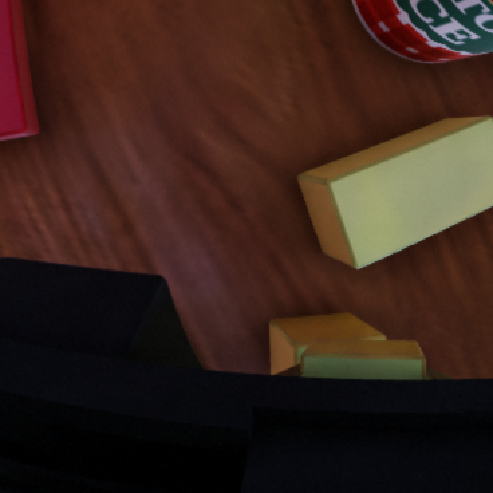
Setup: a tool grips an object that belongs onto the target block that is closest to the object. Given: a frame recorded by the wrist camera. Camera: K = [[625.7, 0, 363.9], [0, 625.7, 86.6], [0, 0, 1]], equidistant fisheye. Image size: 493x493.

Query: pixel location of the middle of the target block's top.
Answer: (342, 384)
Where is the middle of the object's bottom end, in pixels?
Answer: (364, 391)
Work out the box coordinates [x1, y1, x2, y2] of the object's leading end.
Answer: [311, 337, 418, 442]
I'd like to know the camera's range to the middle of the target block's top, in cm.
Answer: 19.4 cm
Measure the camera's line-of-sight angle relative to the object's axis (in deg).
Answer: 13 deg
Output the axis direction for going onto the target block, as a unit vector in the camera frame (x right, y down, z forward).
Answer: [-0.39, 0.08, 0.92]
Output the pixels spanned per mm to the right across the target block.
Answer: 3.2
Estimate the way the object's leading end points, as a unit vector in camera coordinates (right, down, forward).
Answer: [0.00, 0.26, 0.97]
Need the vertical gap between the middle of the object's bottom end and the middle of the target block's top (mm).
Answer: 16.3 mm
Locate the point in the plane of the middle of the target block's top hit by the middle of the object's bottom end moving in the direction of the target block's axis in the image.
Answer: (342, 372)
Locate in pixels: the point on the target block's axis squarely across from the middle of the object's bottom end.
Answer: (363, 404)
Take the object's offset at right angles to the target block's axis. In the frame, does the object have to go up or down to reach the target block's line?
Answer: It has to go down in the frame.
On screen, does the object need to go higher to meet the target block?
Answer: No
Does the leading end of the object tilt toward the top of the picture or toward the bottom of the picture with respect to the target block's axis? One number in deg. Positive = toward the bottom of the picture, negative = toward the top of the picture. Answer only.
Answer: 10
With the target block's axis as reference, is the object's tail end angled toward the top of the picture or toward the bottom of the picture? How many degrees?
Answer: up, 10 deg
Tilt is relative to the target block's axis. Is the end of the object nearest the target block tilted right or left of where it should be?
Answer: right
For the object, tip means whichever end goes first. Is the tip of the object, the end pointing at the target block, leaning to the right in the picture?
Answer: Yes
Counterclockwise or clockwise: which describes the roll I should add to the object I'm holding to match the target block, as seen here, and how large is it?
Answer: Counterclockwise, 3°.
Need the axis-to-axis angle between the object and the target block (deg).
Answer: 25 deg
